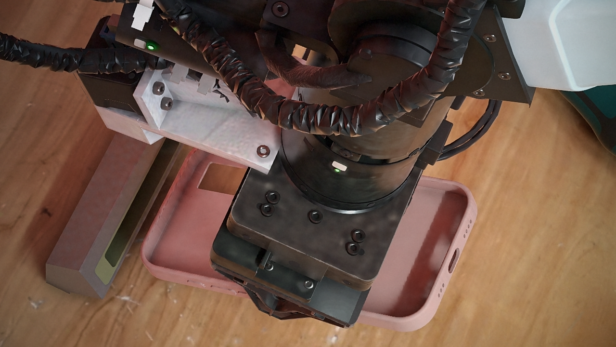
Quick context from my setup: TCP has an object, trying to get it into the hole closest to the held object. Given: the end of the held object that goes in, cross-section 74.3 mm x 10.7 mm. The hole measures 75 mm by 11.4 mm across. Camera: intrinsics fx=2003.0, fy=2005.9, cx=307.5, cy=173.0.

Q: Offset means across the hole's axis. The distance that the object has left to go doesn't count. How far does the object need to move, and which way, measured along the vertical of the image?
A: 0.8 mm toward the top
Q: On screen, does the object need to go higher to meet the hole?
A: Yes
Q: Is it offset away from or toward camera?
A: Toward
